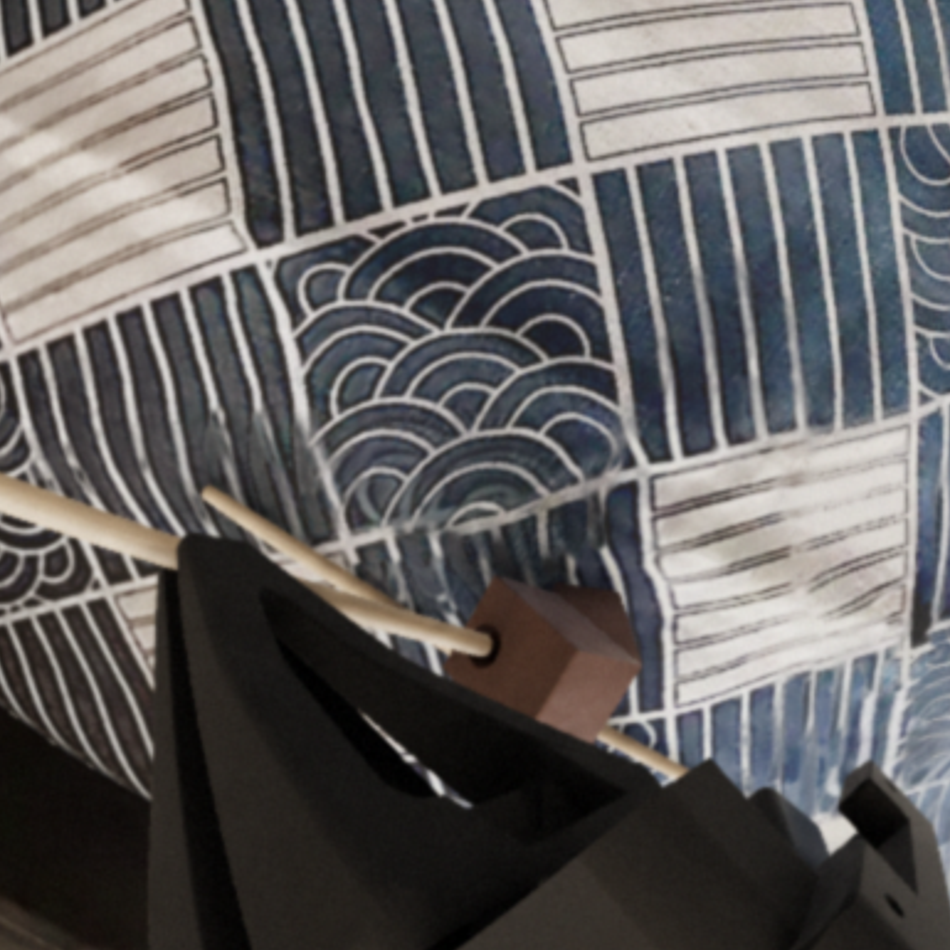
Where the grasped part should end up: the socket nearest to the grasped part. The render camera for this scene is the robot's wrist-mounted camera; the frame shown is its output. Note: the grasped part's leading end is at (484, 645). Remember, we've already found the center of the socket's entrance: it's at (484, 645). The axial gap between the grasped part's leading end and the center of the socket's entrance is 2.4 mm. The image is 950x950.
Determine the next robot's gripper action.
Tilt the grasped part's tail end 7 degrees away from the camera, pivoting on its leading end. Move the grasped part 2.9 mm away from the camera. Then slide it straight in.
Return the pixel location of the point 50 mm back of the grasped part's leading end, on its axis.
(312, 596)
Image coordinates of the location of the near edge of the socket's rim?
(499, 649)
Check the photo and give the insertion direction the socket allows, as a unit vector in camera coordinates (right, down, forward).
[0.69, 0.29, 0.67]
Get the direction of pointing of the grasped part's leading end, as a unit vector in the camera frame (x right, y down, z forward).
[0.58, 0.31, 0.75]
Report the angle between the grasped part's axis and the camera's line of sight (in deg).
41 degrees
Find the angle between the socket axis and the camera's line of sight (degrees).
48 degrees
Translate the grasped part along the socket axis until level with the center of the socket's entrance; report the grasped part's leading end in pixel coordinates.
(492, 647)
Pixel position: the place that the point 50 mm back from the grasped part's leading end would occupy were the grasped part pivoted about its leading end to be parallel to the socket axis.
(293, 597)
